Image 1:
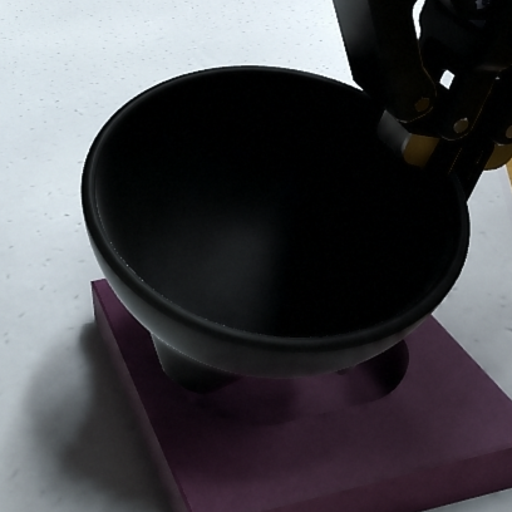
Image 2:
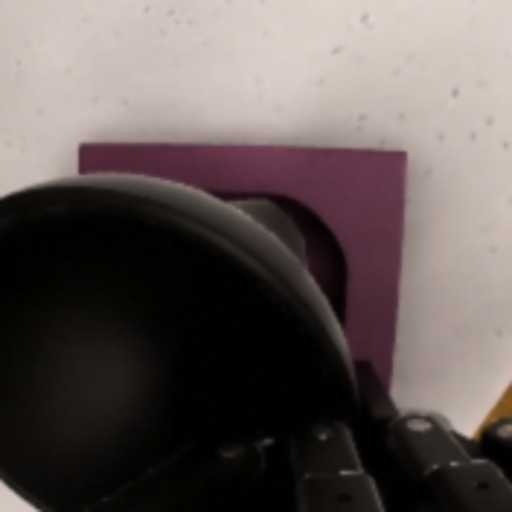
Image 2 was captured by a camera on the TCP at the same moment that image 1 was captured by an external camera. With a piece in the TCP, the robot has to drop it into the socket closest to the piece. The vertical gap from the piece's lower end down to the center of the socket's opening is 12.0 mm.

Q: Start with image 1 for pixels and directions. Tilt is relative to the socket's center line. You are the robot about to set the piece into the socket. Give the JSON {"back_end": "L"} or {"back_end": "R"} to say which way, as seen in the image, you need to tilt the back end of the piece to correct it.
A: {"back_end": "L"}
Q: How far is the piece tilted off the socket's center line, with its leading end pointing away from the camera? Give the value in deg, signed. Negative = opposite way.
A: 16
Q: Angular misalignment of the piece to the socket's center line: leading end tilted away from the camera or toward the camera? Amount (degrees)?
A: 16 degrees away
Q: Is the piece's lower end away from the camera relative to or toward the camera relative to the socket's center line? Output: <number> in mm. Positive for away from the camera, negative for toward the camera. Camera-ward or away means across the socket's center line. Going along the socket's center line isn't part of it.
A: 4.7
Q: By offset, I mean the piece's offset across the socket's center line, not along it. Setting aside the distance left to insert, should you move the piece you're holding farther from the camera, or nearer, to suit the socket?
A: Nearer
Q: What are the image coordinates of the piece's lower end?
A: (244, 300)
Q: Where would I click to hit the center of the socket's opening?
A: (274, 335)
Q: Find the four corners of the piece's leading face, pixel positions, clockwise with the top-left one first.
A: (127, 238), (306, 214), (376, 371), (170, 402)
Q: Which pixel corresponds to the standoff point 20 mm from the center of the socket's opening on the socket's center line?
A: (276, 292)
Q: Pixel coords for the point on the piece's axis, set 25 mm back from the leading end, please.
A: (254, 259)
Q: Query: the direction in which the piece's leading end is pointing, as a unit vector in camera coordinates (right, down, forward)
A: [0.01, 0.66, 0.75]
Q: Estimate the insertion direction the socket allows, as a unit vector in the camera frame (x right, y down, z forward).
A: [0.11, 0.84, 0.53]
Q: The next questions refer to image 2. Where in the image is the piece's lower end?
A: (188, 293)
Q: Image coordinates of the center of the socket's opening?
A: (223, 312)
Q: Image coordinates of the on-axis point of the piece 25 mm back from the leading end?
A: (163, 335)
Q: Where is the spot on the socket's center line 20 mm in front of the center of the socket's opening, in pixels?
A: (205, 328)
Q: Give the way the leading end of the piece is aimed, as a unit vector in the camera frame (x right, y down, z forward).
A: [0.25, -0.43, 0.87]
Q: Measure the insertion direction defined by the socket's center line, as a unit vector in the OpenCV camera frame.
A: [0.28, -0.14, 0.95]
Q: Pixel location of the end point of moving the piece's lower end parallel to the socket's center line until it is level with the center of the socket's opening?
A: (200, 286)
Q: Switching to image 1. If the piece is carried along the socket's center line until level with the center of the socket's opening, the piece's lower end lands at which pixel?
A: (244, 325)
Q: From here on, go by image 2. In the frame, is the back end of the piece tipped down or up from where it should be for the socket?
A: down
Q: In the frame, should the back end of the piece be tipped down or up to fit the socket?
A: up
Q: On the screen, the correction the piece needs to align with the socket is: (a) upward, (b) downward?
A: (b) downward
